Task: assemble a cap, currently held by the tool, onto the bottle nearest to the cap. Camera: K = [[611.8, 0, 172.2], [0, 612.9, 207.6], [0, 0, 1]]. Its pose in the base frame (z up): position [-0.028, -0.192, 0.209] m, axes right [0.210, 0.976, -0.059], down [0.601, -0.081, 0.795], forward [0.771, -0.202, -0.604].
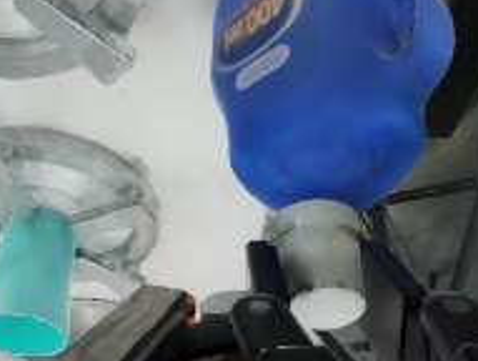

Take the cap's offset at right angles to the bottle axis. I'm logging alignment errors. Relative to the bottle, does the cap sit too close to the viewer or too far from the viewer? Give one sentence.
It sits too far from the viewer.
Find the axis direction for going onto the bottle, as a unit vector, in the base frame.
[0.00, 0.00, -1.00]
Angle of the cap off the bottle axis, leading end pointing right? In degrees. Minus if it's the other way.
-2.9
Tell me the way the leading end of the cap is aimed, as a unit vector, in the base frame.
[0.07, -0.05, -1.00]
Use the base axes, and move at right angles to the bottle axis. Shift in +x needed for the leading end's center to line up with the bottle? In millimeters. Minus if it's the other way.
-5
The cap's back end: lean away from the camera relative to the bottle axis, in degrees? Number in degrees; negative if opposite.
-3.7
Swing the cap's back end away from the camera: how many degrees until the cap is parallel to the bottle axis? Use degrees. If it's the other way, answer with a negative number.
3.7
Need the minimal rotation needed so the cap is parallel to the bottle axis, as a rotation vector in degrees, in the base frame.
[3, 4, 0]
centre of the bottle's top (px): [338, 203]
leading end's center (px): [312, 230]
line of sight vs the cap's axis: 51.3 degrees
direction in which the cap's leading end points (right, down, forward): [0.03, -0.75, 0.66]
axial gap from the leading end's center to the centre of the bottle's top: 4 mm
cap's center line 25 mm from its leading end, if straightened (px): [321, 314]
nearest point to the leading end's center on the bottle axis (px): [340, 216]
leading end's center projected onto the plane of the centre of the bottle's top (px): [311, 217]
